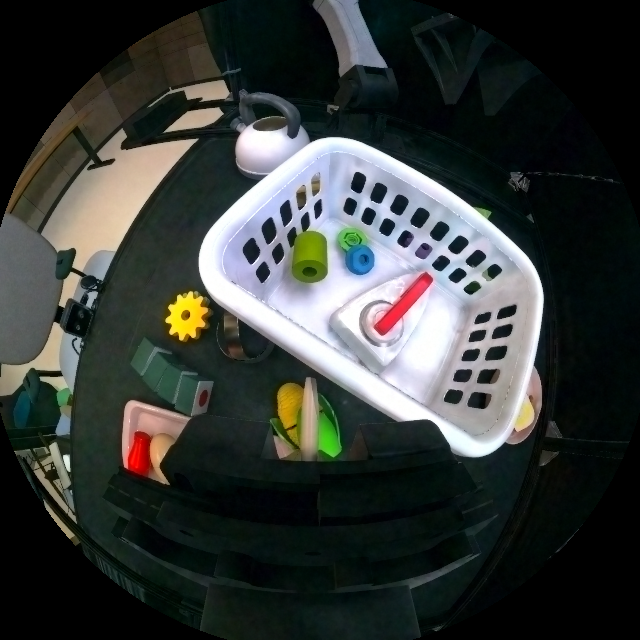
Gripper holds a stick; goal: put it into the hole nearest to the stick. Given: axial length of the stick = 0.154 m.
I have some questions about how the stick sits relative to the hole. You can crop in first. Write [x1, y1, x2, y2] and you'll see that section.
[150, 190, 380, 420]
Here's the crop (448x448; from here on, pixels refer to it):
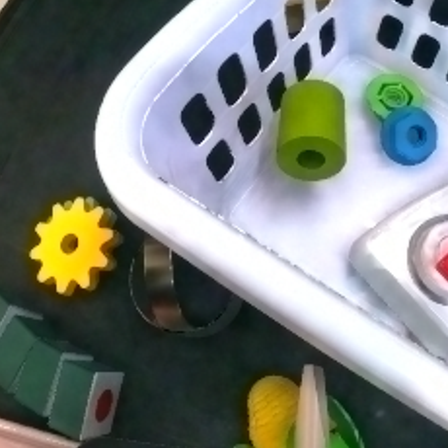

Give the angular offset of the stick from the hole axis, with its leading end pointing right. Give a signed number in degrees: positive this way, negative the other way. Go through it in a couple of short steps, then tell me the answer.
Leading end at (314, 365)
20 mm back along its center line: (312, 421)
If it were straight, that would be at (313, 421)
The difference has a component of 0.8 px left
At about 2.9 px/mm, that's 0.8 / 2.9 = 0.3 mm
Its rear end leans asin(0.3 / 20) = 1° that way, so its leading end points right
Answer: 1

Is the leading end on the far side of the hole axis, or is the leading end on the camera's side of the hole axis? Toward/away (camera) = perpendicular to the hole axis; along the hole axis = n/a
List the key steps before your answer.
Leading end at (314, 365), hole at (310, 159)
Gap along the axis ≈ 96.0 mm
Pushed straight in, it lands at (317, 156)
Its miss has a component of 3.5 px towards the camera
Scale that way ≈ 1.42 px/mm
Offset = 3.5 / 1.42 = 2.5 mm
Answer: Camera's side

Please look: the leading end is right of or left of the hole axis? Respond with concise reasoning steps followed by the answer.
Leading end at (314, 365), hole at (310, 159)
Gap along the axis ≈ 96.0 mm
Pushed straight in, it lands at (317, 156)
Its miss has a component of 6.9 px right
Scale that way ≈ 2.18 px/mm
Offset = 6.9 / 2.18 = 3.2 mm
Answer: Right

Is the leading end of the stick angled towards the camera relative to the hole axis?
Yes

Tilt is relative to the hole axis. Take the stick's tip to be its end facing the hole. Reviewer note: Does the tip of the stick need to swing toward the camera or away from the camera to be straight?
The tip needs to swing 11° away from the camera.

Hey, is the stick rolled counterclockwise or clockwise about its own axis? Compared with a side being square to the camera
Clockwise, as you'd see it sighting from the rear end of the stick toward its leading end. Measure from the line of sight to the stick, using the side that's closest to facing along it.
Counterclockwise

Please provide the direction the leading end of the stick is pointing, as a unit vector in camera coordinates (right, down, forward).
[0.02, -0.95, 0.31]

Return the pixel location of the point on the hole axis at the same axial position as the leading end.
(305, 367)
